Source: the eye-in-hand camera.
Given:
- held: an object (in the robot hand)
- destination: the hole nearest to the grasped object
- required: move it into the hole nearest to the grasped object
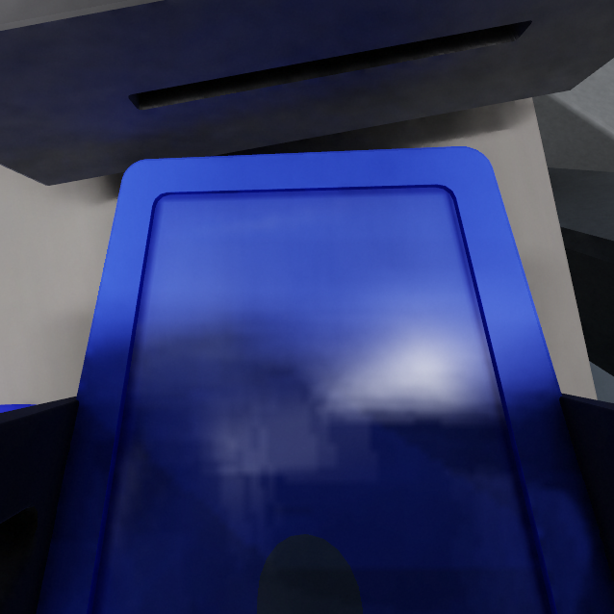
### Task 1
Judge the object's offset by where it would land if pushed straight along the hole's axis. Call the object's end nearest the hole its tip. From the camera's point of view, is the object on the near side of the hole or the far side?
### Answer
The far side.
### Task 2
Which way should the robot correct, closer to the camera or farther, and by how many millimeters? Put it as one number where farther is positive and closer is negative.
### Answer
-11.4 mm
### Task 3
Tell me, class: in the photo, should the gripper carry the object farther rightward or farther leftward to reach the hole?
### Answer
It should carry it farther rightward.
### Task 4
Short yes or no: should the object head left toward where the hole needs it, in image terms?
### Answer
No
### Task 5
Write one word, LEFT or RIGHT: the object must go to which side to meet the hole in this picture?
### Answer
RIGHT
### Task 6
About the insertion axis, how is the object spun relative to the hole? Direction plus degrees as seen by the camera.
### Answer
CCW 2.4°
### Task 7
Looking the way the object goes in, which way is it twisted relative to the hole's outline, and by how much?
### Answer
Counterclockwise, 2.4°
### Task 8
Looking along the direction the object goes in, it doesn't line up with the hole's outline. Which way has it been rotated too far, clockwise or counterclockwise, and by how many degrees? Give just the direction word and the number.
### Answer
counterclockwise 2.4
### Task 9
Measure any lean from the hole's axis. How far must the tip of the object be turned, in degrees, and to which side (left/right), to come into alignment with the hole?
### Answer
9.0 degrees, left
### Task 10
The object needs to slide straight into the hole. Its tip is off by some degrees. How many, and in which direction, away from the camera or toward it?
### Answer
6.6 degrees, away from the camera.
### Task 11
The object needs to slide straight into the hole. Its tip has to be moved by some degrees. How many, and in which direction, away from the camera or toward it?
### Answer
6.6 degrees, toward the camera.
